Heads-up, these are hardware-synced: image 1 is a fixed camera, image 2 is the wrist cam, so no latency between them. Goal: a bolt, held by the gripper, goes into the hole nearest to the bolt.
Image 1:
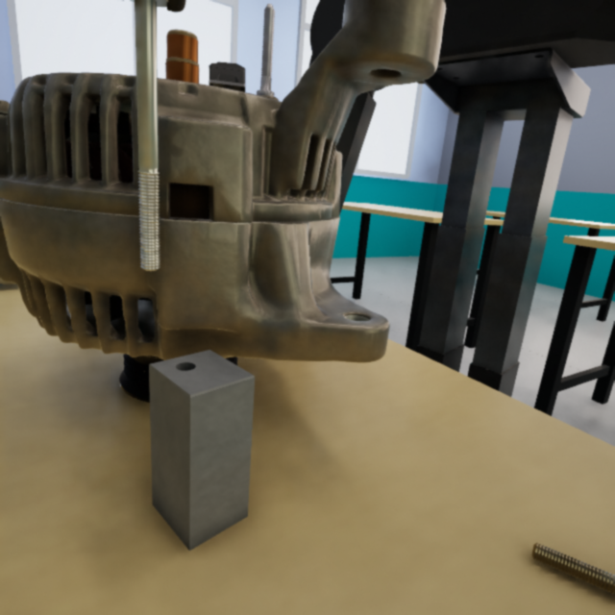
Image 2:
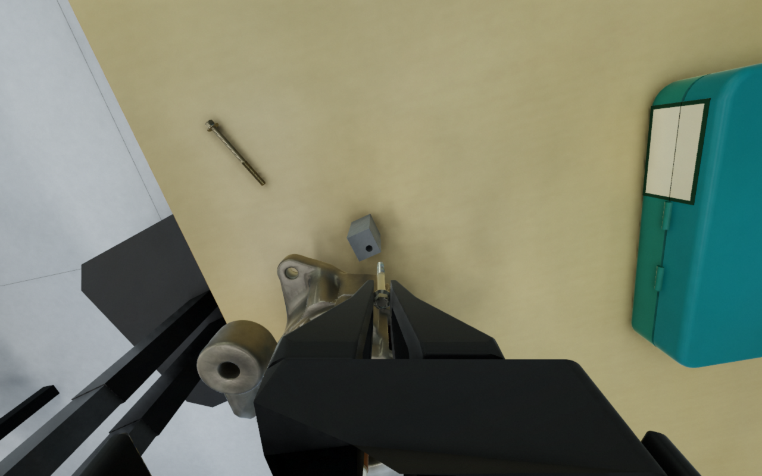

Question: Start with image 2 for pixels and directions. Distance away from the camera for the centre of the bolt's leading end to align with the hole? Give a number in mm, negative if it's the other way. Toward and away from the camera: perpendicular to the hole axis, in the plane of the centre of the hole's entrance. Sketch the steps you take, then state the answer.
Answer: Image 2: leading end at (380, 264), hole at (369, 248)
Image 1: leading end at (150, 269), hole at (185, 366)
Let g be the gap along the axis, d the offset away from image 2's camera, and s the offset to the right in image 2
s ≈ 8.7 mm
In image 2 it looks 10.9 mm out along the axis: 0.35 g + 0.93 d - 0.05 s = 10.9
In image 1 it looks 25.3 mm out along the axis: 0.91 g + 0.41 d - 0.02 s = 25.3
Solving: g = 27.1 mm, d = 2.0 mm
Final answer: -2.0

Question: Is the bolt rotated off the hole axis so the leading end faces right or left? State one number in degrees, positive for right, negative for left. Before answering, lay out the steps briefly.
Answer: Leading end at (380, 264)
50 mm back along its center line: (381, 292)
If it were straight, that would be at (381, 301)
The difference has a component of 0.5 px left
At about 1.85 px/mm, that's 0.5 / 1.85 = 0.3 mm
Its tail end leans asin(0.3 / 50) = 0° that way
Final answer: 0

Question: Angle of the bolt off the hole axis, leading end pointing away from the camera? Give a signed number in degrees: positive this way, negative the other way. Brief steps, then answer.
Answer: If it were straight, the bolt would be seen about 24° from end-on
It's seen about 17° from end-on
Its tail end leans 24 - 17 = 7° closer to the camera, so its leading end points farther from the camera
Final answer: 7

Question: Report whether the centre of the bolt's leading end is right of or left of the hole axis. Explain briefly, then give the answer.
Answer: Leading end at (380, 264), hole at (369, 248)
Gap along the axis ≈ 27.1 mm
Pushed straight in, it lands at (380, 250)
Its miss has a component of 10.9 px right
Scale that way ≈ 1.25 px/mm
Offset = 10.9 / 1.25 = 8.7 mm
Final answer: right
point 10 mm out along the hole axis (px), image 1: (185, 332)
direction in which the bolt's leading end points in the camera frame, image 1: [-0.12, 0.92, 0.38]
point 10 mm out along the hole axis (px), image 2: (368, 253)
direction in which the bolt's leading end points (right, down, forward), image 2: [-0.01, -0.21, 0.98]
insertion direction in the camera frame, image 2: [-0.02, -0.32, 0.95]
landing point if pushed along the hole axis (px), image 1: (152, 365)

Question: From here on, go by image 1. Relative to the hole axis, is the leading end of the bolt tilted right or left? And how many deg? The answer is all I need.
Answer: 0 degrees

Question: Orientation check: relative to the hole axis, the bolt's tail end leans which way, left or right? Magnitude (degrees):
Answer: 0 degrees

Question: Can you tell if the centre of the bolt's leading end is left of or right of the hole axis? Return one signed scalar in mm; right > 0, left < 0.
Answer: -8.7

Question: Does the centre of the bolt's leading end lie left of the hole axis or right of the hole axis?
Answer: left
